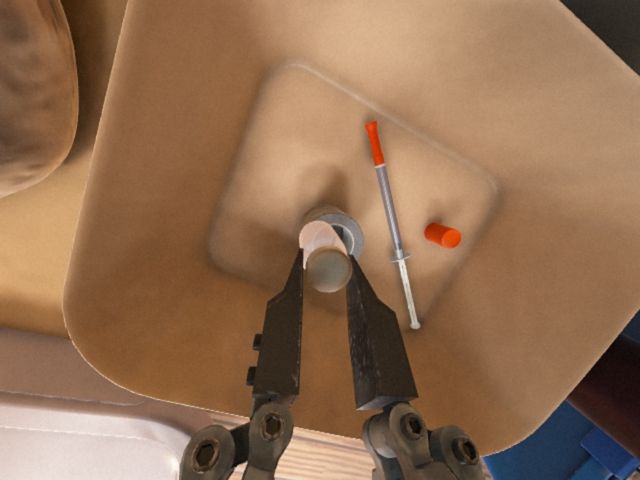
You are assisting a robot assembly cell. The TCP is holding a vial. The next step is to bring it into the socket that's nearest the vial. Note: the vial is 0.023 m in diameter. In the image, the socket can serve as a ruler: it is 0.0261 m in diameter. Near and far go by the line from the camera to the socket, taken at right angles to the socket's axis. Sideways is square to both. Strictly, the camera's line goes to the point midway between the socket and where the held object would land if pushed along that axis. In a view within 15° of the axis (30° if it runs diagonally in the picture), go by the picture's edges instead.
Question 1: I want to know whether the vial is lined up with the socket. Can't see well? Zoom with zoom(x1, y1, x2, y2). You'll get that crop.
zoom(230, 180, 360, 310)
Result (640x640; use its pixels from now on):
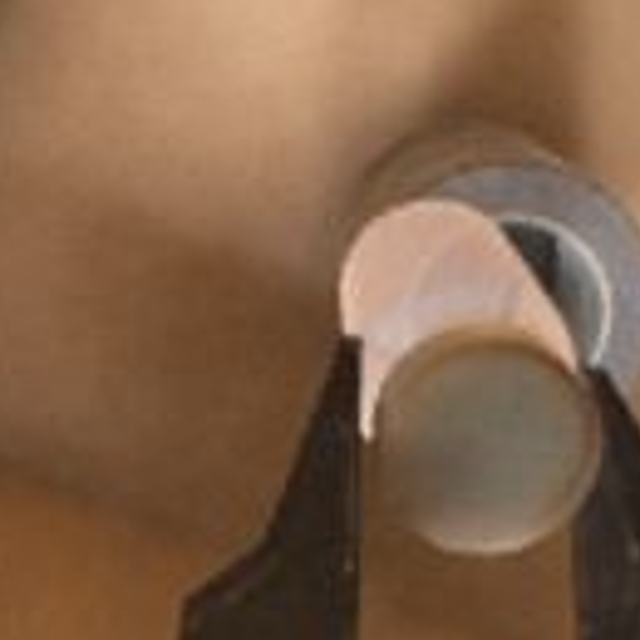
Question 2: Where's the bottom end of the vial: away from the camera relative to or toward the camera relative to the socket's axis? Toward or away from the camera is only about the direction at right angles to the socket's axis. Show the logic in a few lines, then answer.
Leading end at x=430, y=284, socket at x=507, y=318
Gap along the axis ≈ 1.3 mm
Pushed straight in, it lands at x=429, y=282
Its miss has a component of 68.2 px toward the camera
Scale that way ≈ 7.2 px/mm
Offset = 68.2 / 7.2 = 9.5 mm
Answer: toward
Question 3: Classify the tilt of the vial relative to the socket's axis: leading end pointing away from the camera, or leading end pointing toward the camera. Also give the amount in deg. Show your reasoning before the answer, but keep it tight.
If it were straight, the vial would be seen about 17° from end-on
It's seen about 17° from end-on
Its back end leans 17 - 17 = 0°
Answer: 0 degrees
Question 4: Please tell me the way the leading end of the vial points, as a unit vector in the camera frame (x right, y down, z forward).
[-0.11, -0.29, 0.95]
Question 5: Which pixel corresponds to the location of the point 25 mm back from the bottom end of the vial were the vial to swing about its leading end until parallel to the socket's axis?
x=456, y=346
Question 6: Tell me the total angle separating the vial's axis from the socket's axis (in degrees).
1
